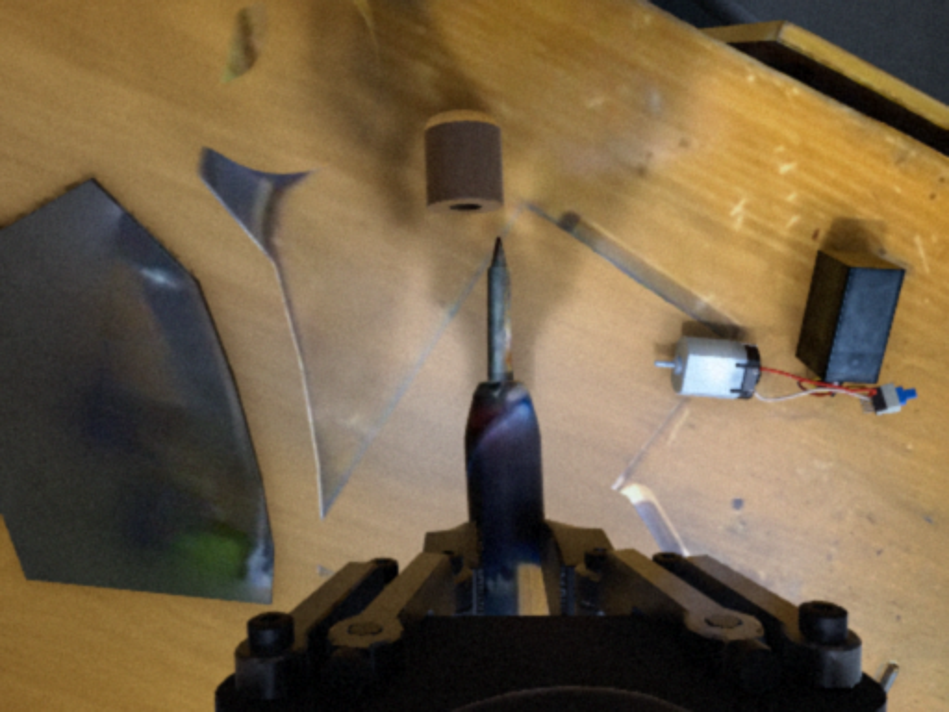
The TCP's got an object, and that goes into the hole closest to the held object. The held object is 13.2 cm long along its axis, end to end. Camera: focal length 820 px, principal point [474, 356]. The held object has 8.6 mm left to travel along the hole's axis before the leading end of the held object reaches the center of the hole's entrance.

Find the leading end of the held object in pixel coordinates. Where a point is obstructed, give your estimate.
[498, 236]

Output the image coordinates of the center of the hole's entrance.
[465, 207]

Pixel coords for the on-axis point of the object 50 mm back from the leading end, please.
[505, 416]

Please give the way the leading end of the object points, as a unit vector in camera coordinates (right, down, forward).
[-0.04, -1.00, 0.03]

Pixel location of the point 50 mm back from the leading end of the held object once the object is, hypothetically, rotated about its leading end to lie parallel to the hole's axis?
[505, 416]

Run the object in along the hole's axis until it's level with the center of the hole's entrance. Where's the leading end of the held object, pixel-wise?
[497, 205]

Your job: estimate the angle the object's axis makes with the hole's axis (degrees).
0°
